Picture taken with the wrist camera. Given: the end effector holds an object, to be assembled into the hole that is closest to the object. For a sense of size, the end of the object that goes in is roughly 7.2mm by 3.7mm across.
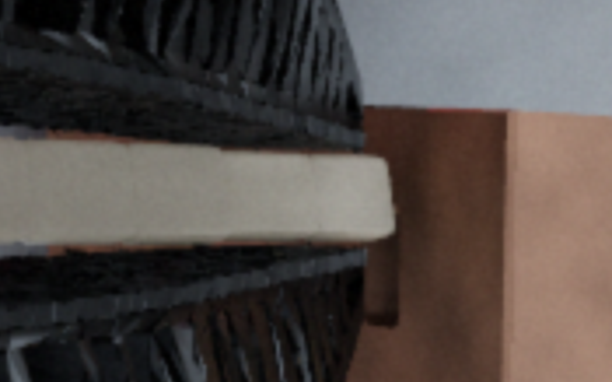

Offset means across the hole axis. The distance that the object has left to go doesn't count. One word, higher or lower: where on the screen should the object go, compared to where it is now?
lower
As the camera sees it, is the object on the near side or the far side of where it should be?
the near side
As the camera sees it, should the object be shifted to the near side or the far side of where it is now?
the far side
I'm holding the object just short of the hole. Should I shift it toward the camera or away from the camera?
I should shift it away from the camera.
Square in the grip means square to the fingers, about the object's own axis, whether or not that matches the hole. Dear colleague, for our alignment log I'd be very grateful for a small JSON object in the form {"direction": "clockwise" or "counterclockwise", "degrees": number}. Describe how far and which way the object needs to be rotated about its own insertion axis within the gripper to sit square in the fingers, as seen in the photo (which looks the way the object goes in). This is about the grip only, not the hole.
{"direction": "clockwise", "degrees": 11.6}
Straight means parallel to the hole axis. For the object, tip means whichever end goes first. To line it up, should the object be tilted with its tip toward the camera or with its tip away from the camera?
Tilt it 4.2° with its tip toward the camera.
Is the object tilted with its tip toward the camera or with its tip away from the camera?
It's tilted 4.2° with its tip away from the camera.
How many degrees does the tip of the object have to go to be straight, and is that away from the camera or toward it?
4.2°, toward the camera
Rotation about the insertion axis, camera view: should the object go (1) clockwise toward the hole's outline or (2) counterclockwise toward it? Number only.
1
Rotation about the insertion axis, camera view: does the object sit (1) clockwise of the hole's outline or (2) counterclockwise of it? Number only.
2
